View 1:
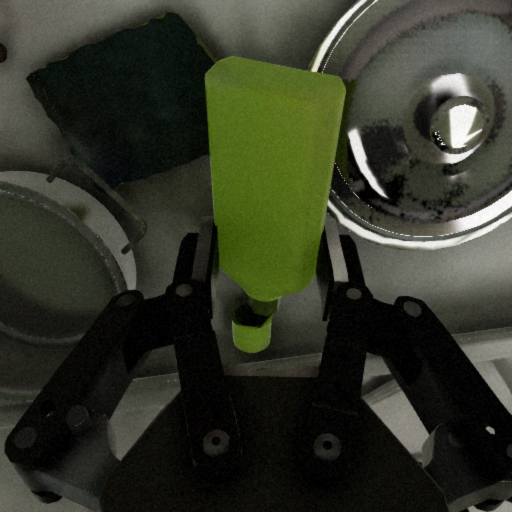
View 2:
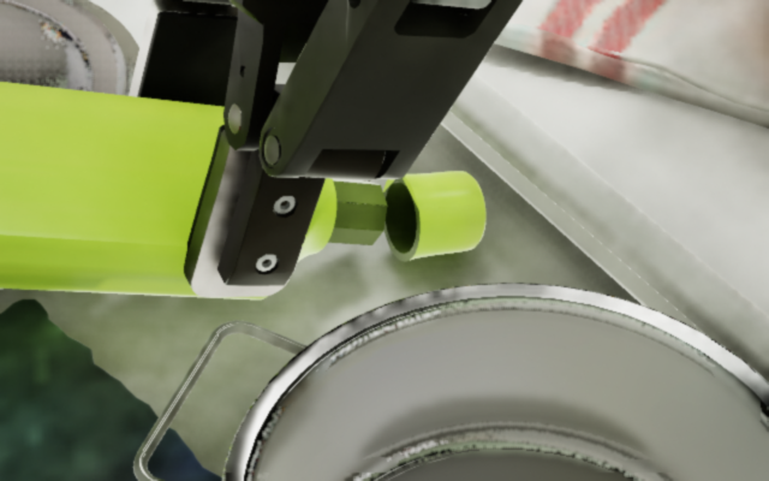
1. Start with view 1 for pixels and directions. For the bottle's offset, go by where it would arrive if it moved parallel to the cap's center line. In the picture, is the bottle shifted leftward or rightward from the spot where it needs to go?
It's shifted rightward.
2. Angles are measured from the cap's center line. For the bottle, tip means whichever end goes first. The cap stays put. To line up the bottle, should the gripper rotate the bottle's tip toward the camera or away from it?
Rotate the tip 11° toward the camera.
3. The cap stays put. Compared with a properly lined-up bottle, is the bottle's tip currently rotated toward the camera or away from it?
The tip is rotated 11° away from the camera.
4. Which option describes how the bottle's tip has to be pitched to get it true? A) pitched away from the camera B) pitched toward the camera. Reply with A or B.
B
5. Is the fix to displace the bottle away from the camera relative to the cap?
No
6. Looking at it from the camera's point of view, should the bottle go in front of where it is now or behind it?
front
